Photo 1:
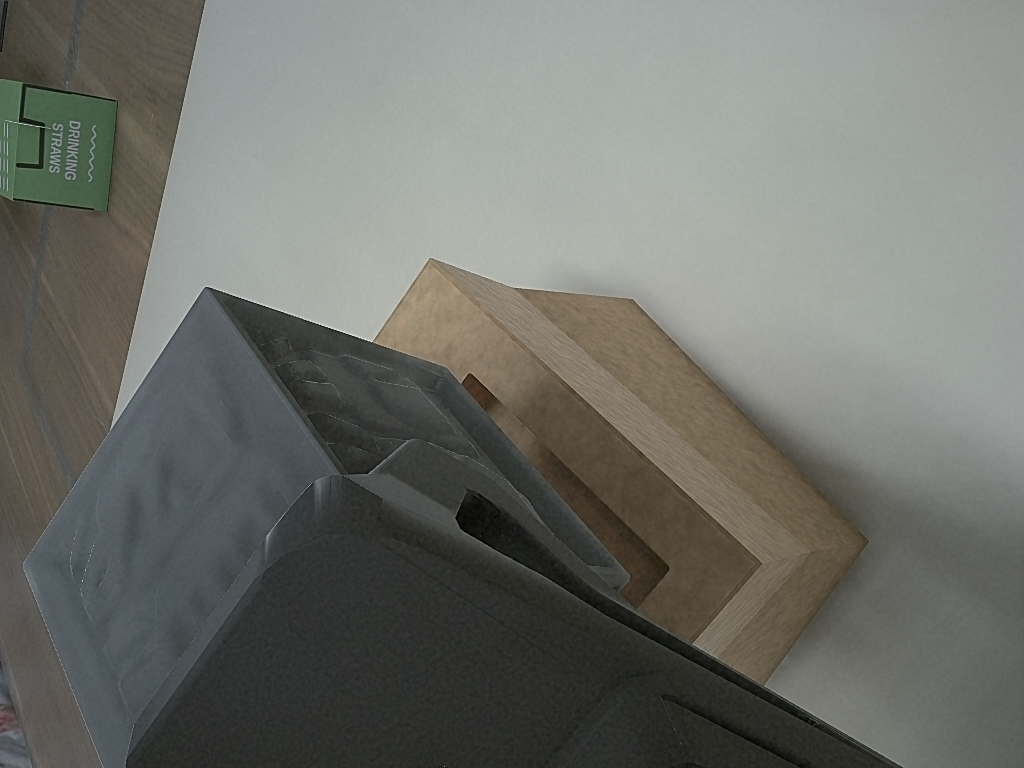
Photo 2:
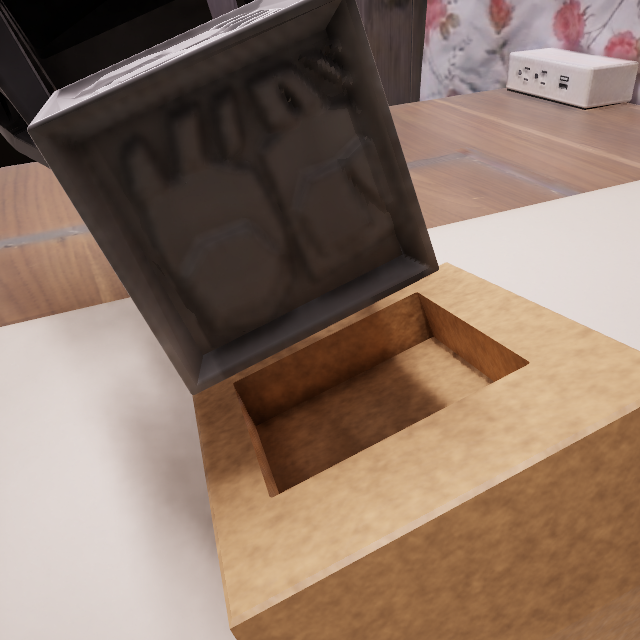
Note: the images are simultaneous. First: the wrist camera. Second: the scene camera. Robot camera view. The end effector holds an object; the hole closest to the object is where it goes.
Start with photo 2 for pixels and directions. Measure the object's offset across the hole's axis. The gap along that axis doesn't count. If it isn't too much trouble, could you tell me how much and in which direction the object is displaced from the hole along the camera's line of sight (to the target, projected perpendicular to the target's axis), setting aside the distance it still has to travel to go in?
4.7 mm away from the camera
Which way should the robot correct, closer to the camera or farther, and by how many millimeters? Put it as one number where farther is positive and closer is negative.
-4.7 mm
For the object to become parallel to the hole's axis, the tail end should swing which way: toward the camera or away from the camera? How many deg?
8° away
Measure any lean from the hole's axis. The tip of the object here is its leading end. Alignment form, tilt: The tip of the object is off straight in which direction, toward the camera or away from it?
The tip is off straight by 8° away from the camera.
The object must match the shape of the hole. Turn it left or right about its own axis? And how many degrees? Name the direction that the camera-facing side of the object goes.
1° right
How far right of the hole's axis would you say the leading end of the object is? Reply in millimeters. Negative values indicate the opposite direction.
-7.0
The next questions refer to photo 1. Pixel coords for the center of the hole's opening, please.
(478, 572)
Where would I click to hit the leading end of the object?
(438, 578)
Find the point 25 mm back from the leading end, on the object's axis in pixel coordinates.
(335, 572)
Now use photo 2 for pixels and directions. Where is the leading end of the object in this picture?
(284, 282)
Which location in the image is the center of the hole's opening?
(358, 374)
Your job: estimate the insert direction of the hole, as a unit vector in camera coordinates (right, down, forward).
[0.38, 0.85, 0.37]
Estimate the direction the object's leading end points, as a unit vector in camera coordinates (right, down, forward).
[0.35, 0.79, 0.50]
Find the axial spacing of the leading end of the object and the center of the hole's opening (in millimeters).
26.6
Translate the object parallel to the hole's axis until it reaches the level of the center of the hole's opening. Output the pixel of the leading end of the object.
(328, 378)
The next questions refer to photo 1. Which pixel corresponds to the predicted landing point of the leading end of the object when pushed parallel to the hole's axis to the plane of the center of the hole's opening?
(514, 567)
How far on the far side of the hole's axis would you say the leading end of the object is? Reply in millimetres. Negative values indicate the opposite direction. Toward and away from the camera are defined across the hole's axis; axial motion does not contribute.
-8.4
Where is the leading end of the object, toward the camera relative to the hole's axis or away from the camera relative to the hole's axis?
toward
